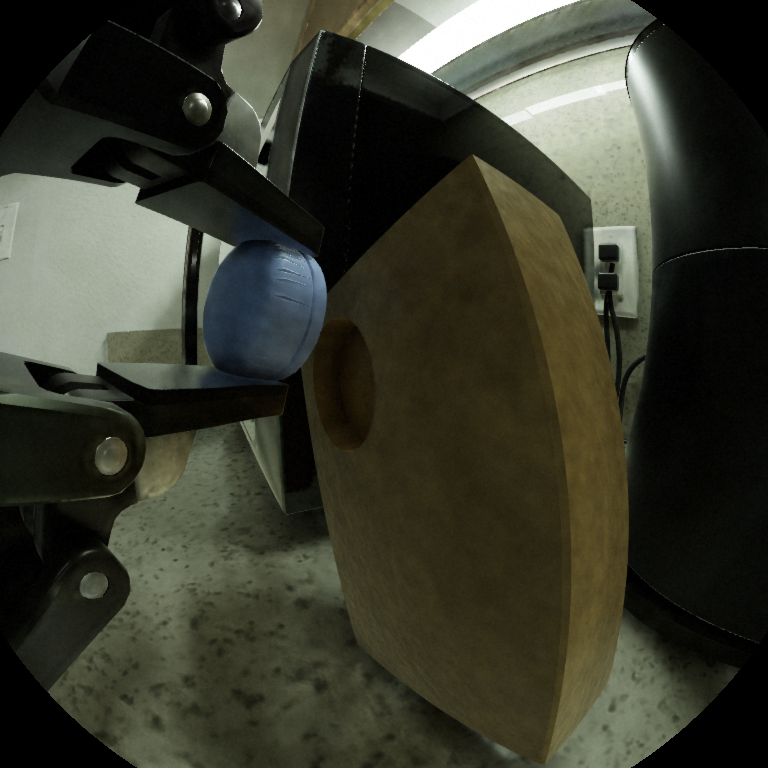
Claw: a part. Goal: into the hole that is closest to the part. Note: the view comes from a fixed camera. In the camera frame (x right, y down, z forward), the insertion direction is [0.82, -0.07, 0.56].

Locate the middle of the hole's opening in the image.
[338, 384]

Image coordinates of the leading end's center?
[279, 314]

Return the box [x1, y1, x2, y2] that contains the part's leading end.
[244, 252, 327, 380]

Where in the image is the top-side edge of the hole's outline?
[337, 315]

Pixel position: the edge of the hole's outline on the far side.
[313, 378]

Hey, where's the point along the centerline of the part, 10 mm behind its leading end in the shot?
[245, 305]

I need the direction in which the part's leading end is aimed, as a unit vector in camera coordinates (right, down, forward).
[0.55, 0.05, 0.84]

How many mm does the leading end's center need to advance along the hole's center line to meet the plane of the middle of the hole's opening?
14.5 mm

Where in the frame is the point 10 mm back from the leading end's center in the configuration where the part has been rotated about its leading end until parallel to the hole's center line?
[239, 314]

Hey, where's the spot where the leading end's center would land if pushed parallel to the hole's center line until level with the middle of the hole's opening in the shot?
[333, 315]

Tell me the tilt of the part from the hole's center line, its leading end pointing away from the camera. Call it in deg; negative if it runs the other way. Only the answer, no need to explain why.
+22

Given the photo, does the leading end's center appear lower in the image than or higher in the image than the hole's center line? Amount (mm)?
17.7 mm higher

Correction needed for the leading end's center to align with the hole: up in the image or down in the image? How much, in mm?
17.7 mm down

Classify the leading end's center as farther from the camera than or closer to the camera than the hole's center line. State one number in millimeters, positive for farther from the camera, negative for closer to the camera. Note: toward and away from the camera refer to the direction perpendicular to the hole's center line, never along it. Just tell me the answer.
+2.1

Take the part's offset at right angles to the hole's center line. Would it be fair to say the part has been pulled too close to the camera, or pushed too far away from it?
pushed
